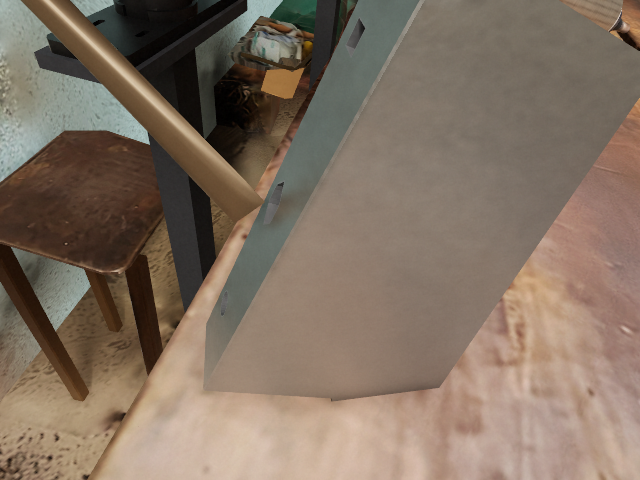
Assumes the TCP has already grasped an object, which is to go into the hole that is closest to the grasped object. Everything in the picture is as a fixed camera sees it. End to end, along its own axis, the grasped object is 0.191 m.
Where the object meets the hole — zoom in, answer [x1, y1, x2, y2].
[100, 50, 350, 300]
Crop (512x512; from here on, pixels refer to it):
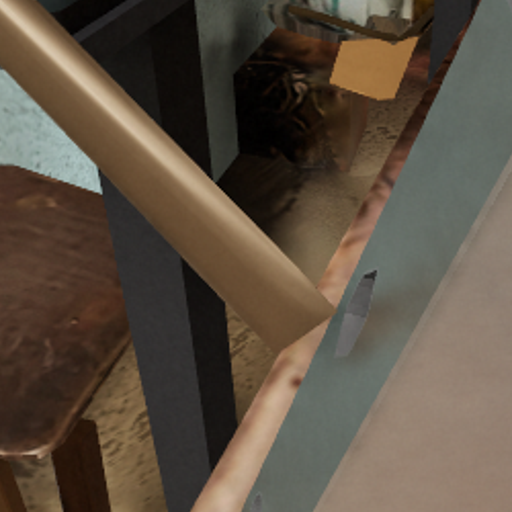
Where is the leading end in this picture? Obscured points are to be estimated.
[306, 333]
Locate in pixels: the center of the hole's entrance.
[355, 313]
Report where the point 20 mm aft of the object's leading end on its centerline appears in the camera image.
[204, 227]
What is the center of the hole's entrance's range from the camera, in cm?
11.9 cm
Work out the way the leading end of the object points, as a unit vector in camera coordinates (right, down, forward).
[0.63, 0.69, 0.36]
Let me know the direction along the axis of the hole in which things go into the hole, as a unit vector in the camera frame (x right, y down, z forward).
[0.89, 0.20, 0.40]
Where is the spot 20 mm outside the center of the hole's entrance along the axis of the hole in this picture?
[207, 276]
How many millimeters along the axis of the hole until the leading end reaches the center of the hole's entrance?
4 mm
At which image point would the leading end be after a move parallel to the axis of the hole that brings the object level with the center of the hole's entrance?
[331, 339]
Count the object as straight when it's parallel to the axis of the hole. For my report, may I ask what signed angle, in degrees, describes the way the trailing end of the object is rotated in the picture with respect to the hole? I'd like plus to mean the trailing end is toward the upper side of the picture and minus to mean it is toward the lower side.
+33°
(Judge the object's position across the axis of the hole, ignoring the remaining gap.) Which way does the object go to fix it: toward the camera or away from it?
Toward the camera, 9 mm.
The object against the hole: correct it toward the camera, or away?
toward the camera
